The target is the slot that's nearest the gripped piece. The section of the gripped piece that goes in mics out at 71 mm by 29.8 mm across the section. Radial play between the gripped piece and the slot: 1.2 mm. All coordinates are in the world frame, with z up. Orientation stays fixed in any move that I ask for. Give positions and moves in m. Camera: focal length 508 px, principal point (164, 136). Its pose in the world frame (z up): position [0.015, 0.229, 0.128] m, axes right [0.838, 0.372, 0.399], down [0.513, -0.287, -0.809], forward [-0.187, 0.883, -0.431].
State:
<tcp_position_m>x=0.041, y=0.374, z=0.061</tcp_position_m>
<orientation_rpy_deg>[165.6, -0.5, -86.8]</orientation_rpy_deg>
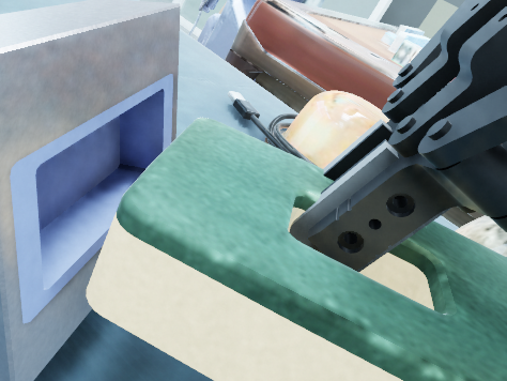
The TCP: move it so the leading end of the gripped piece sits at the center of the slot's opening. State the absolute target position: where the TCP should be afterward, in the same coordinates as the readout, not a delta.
x=0.030, y=0.374, z=0.060
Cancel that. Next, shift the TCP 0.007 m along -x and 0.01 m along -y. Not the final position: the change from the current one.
x=-0.007, y=-0.010, z=0.000
